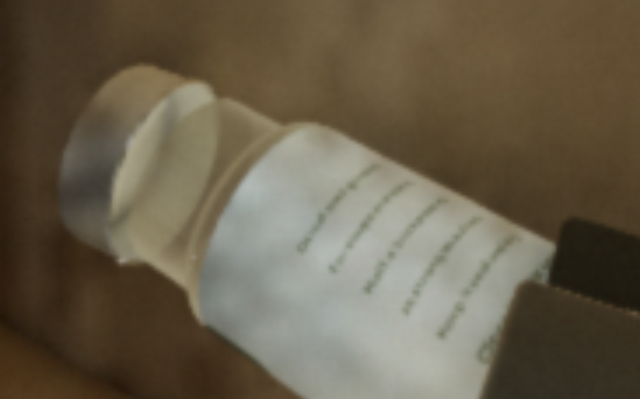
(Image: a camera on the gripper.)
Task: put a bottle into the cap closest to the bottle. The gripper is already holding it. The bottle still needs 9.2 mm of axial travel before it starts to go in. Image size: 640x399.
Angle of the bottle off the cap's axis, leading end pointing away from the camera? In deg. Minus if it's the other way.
7

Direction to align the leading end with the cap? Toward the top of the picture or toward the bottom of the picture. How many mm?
Down, 0.5 mm

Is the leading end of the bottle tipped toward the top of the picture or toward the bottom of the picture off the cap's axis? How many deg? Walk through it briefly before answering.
Leading end at (195, 181)
50 mm back along its center line: (407, 310)
If it were straight, that would be at (429, 281)
The difference has a component of 34.9 px toward the bottom of the picture
At about 5.84 px/mm, that's 34.9 / 5.84 = 6.0 mm
Its rear end leans asin(6.0 / 50) = 7° that way, so its leading end points toward the top of the picture
Answer: Up, 7 deg

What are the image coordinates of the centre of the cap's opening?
(167, 172)

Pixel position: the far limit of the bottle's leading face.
(235, 200)

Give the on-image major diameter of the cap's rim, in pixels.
193 px

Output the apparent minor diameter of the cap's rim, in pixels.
85 px

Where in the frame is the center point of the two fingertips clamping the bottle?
(598, 358)

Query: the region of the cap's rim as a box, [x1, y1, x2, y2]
[108, 82, 218, 262]

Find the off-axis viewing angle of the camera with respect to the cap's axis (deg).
63 deg

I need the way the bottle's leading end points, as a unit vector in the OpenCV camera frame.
[-0.77, -0.35, 0.53]

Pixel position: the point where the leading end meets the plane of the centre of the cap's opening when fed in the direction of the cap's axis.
(157, 165)
